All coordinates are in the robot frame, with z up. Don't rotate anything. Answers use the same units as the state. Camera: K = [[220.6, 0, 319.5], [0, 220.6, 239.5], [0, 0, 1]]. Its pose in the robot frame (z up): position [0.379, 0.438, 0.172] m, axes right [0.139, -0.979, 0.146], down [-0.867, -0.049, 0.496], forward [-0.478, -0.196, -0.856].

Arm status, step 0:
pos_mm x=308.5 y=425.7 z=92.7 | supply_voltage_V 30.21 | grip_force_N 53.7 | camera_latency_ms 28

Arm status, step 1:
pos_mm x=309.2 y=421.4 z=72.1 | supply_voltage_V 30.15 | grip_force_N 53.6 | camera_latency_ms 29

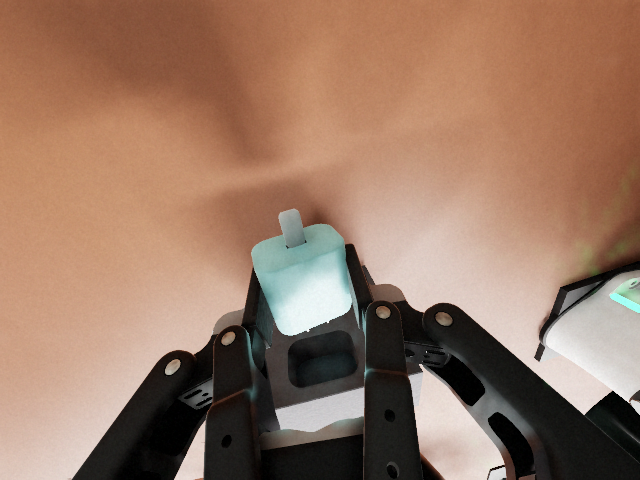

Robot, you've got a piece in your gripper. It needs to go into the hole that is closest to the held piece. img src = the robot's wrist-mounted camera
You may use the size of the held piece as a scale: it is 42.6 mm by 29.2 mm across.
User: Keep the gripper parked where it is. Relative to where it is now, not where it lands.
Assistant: x=0.0 y=0.0 z=0.0
